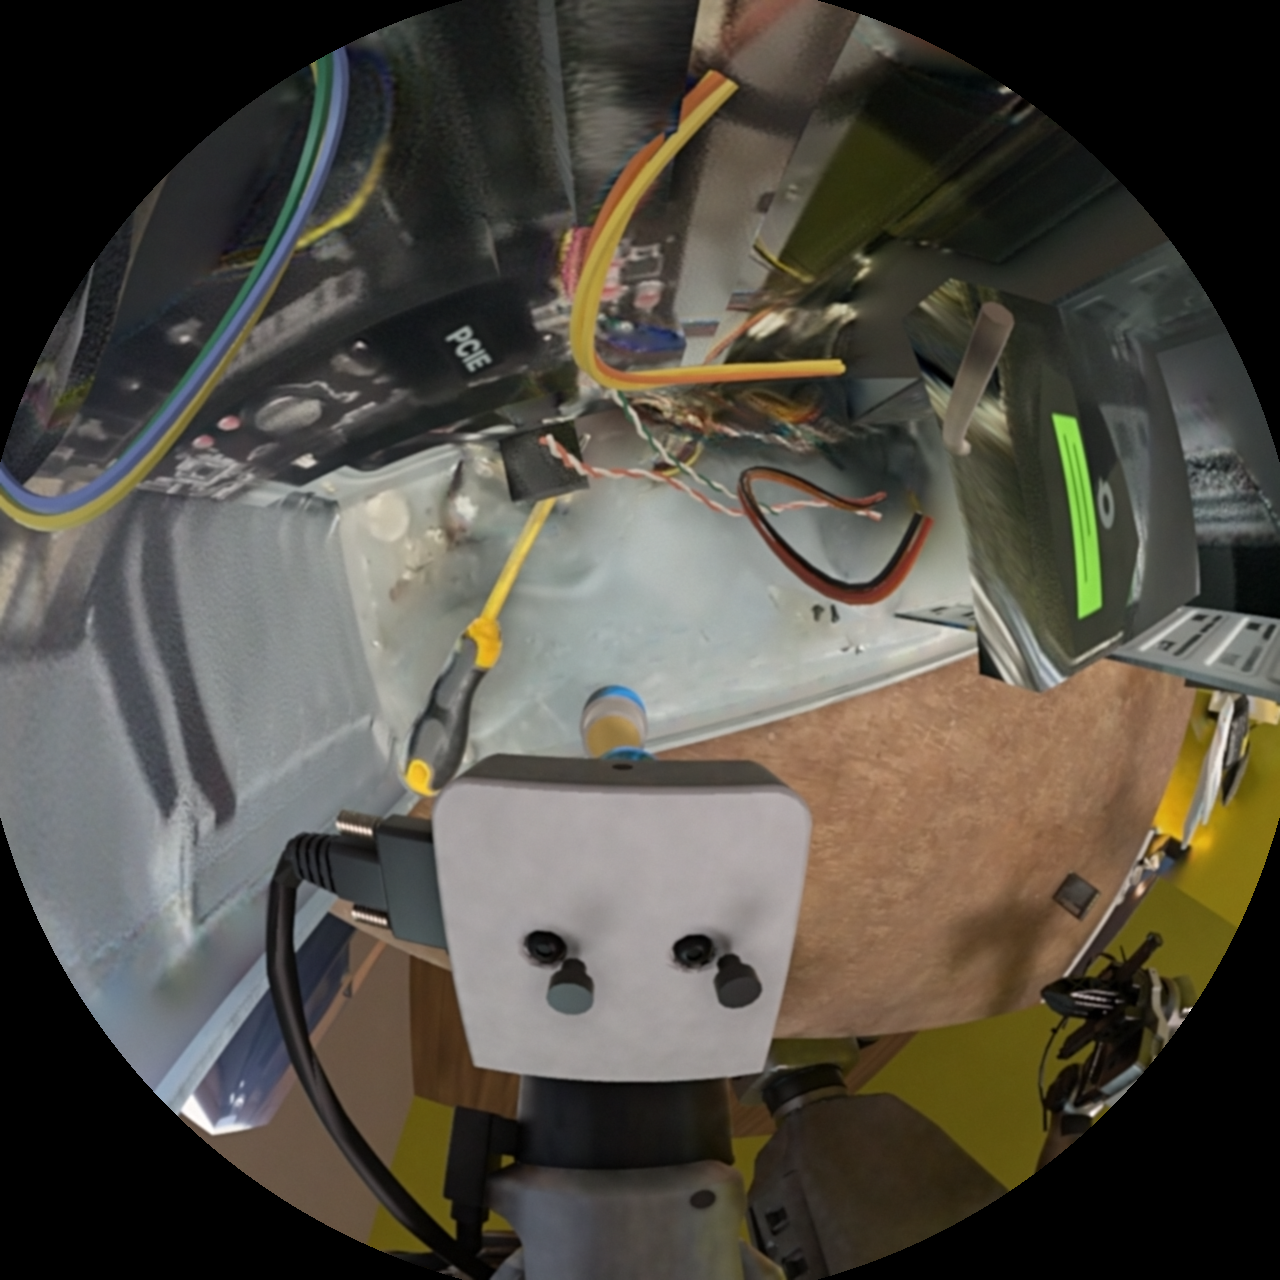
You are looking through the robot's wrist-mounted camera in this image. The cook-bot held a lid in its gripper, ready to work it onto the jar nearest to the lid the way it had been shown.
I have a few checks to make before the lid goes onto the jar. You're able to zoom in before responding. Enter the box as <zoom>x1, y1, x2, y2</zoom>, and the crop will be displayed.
<zoom>550, 690, 720, 860</zoom>
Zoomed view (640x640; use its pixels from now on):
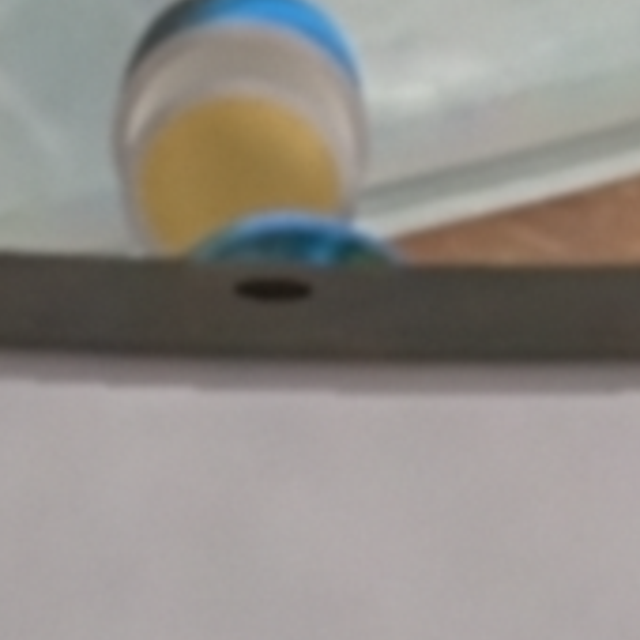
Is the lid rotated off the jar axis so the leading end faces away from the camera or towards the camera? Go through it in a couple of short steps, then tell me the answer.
If it were straight, the lid would be seen about 27° from end-on
It's seen about 10° from end-on
Its tail end leans 27 - 10 = 17° towards the camera, so its leading end points away from the camera
Answer: away
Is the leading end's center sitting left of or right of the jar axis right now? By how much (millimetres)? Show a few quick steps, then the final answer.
Leading end at [290, 379], jar at [239, 192]
Gap along the axis ≈ 28.9 mm
Pushed straight on, it lands at [285, 267]
Its miss has a component of 45.6 px right
Scale that way ≈ 8.8 px/mm
Offset = 45.6 / 8.8 = 5.2 mm
Answer: right, 5.2 mm
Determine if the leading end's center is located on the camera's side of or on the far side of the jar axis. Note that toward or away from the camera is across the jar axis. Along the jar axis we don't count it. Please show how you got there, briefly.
Leading end at [290, 379], jar at [239, 192]
Gap along the axis ≈ 28.9 mm
Pushed straight on, it lands at [285, 267]
Its miss has a component of 75.3 px away from the camera
Scale that way ≈ 8.11 px/mm
Offset = 75.3 / 8.11 = 9.3 mm
Answer: far side
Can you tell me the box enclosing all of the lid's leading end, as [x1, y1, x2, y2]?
[122, 215, 456, 538]
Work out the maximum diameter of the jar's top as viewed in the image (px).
241 px
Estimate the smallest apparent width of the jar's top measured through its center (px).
220 px
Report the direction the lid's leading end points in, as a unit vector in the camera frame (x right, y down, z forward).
[-0.04, 0.15, 0.99]
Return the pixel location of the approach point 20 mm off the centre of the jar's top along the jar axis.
[237, 260]
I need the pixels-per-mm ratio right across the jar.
8.9
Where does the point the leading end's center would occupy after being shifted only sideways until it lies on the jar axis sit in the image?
[236, 295]
